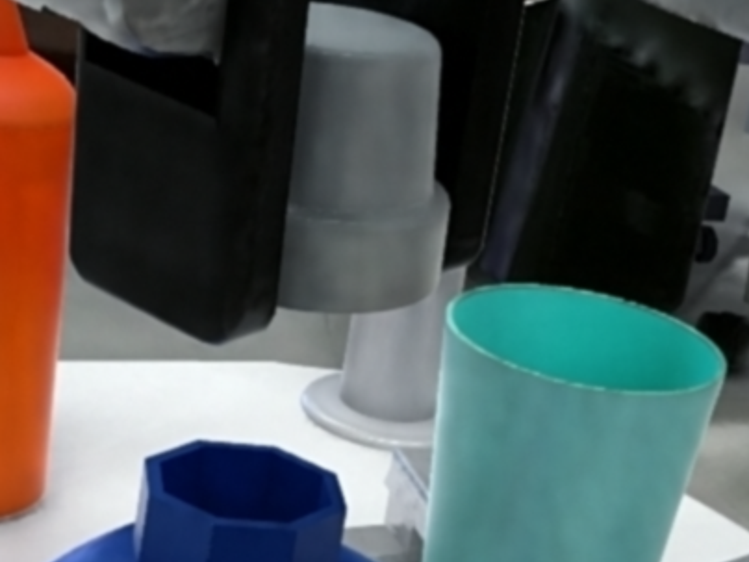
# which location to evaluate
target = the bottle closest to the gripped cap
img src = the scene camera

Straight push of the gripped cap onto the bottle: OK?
Not yet. Shift the gripped cap 2.6 mm to the left and 8.7 mm toward the viewer. Then guide it straight on.
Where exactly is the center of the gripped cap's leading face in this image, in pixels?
[308, 268]
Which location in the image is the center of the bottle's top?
[245, 482]
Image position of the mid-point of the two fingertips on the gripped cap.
[280, 268]
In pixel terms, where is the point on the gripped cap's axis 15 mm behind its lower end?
[327, 116]
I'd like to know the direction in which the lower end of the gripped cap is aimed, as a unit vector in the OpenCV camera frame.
[-0.17, 0.93, 0.34]
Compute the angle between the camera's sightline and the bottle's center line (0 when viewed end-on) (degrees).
65
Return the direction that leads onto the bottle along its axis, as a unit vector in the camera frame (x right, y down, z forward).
[-0.20, 0.92, 0.33]
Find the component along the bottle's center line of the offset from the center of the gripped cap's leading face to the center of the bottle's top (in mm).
19.1
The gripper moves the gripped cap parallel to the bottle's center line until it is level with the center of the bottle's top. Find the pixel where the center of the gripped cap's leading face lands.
[278, 449]
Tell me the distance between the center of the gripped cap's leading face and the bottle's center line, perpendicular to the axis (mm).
9.1
